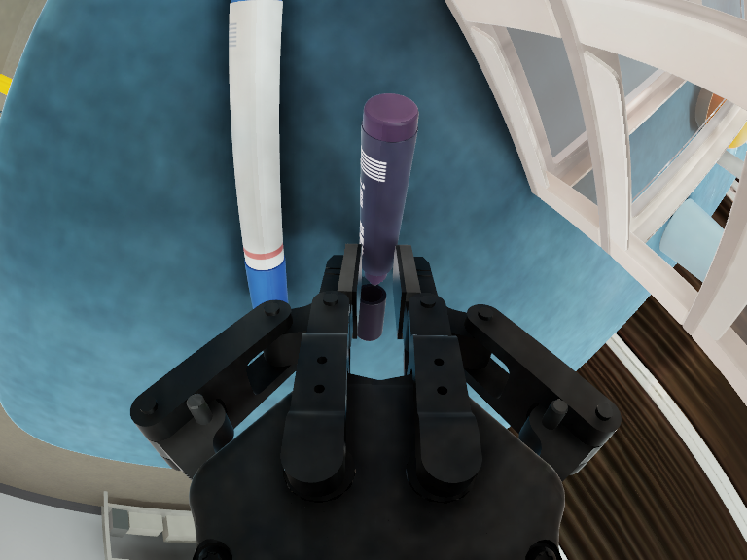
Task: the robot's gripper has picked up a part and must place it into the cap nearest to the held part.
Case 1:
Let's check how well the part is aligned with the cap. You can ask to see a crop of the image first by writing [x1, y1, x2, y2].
[330, 220, 440, 330]
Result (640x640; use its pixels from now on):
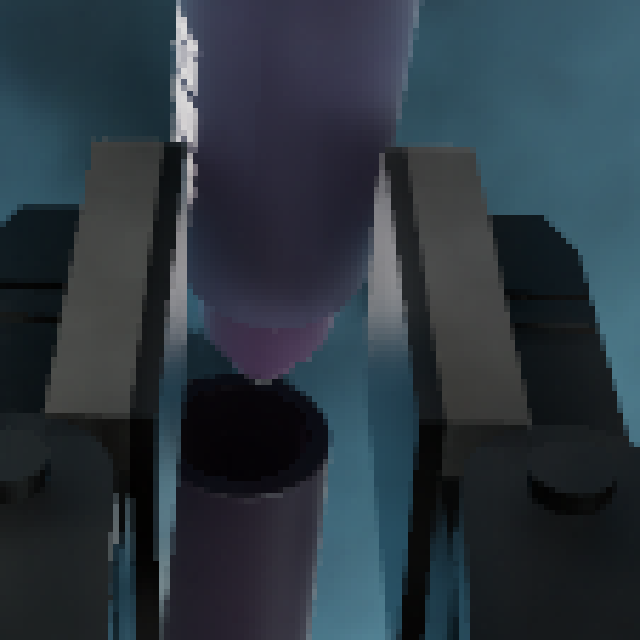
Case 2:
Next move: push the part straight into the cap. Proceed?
No. Tilt the part's tail end 22 degrees to the far side, pivoting on its leading end. Then push it straight in.
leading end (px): (260, 377)
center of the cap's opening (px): (240, 431)
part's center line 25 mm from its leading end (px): (273, 244)
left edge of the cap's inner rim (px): (174, 427)
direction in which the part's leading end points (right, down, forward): [-0.04, 0.45, 0.89]
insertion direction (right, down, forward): [-0.05, 0.75, 0.65]
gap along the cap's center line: 7.5 mm
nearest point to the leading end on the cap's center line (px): (243, 373)
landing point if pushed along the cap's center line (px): (256, 435)
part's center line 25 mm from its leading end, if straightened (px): (275, 158)
